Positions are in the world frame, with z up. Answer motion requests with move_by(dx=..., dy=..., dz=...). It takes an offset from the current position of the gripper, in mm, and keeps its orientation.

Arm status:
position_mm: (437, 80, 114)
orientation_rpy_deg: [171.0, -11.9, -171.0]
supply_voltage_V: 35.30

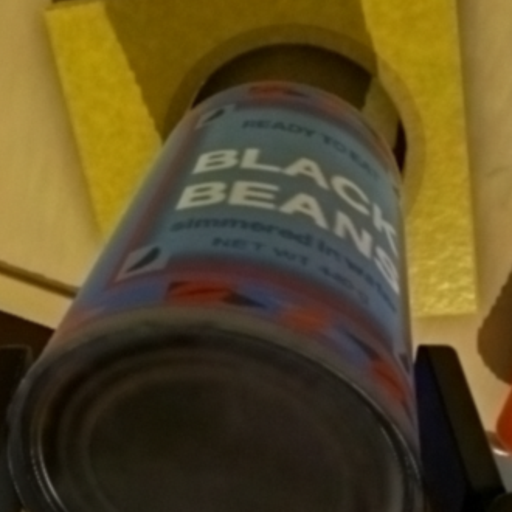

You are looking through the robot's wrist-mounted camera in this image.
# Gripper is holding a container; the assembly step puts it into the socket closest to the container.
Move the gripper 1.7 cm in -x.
move_by(dx=-17, dy=0, dz=0)
